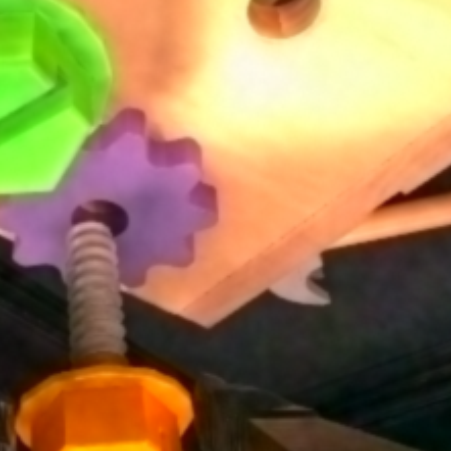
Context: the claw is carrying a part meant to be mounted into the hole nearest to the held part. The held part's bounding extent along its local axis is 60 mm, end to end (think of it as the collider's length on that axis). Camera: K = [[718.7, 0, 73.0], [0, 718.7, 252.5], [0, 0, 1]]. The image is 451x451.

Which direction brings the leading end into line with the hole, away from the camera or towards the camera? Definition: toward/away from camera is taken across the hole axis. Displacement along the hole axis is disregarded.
Towards
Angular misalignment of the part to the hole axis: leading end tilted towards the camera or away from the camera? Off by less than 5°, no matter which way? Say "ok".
ok
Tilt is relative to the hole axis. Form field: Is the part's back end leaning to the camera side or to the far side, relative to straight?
The back end leans 3° to the camera side.
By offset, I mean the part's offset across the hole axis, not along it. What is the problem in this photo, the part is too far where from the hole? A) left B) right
A
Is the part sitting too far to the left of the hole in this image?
Yes
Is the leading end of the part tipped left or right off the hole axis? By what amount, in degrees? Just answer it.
Left, 6°
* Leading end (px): [88, 236]
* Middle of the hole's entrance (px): [99, 220]
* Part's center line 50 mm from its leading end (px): [102, 427]
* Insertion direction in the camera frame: [0.07, -0.76, 0.64]
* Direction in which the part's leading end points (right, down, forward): [-0.04, -0.73, 0.68]
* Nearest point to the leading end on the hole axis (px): [99, 226]
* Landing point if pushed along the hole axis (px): [88, 229]
